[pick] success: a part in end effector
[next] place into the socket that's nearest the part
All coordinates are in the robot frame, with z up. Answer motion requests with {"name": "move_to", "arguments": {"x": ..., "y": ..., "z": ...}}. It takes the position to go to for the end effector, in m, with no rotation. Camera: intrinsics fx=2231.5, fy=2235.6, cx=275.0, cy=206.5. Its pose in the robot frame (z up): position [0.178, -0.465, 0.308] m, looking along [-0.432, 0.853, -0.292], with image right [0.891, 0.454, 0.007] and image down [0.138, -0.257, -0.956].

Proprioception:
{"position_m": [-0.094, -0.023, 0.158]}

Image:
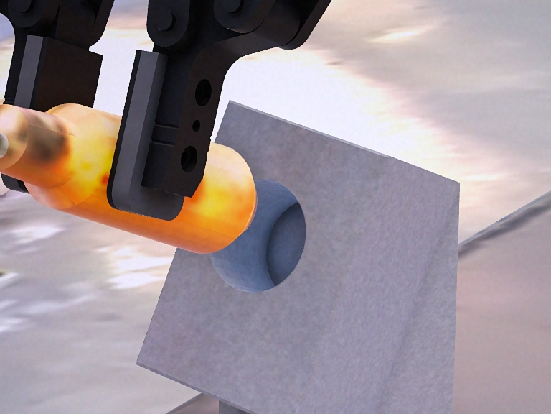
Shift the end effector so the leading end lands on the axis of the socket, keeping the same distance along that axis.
{"name": "move_to", "arguments": {"x": -0.098, "y": -0.025, "z": 0.153}}
